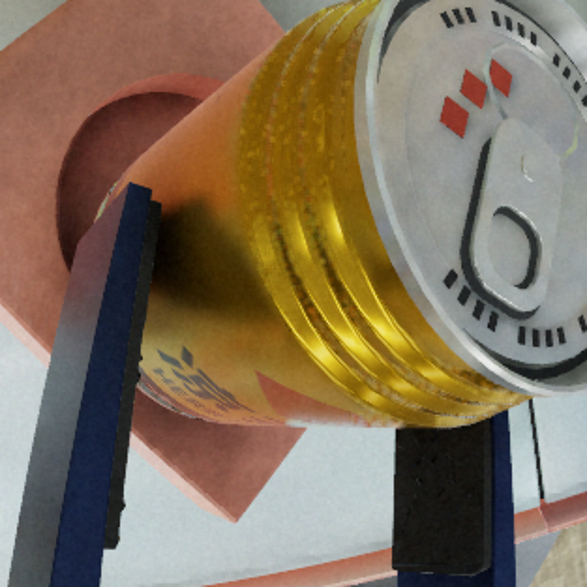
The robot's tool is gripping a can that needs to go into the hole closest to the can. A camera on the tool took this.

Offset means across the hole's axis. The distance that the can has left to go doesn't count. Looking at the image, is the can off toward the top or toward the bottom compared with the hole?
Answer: It's off toward the bottom of the image.
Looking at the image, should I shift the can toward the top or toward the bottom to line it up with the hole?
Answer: Shift it toward the top of the image.
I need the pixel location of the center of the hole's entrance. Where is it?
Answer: (199, 214)
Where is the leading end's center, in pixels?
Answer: (224, 277)
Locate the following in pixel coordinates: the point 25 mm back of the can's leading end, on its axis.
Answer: (281, 257)
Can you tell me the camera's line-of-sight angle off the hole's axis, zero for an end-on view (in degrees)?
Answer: 27
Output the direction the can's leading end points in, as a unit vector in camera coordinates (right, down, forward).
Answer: [-0.53, 0.21, 0.82]
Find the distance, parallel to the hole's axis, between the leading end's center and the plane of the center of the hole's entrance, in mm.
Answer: 5 mm
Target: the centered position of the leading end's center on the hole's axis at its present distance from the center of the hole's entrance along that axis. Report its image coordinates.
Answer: (208, 210)
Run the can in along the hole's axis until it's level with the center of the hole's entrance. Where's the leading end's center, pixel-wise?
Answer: (215, 279)
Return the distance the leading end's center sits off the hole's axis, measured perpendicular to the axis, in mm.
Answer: 15
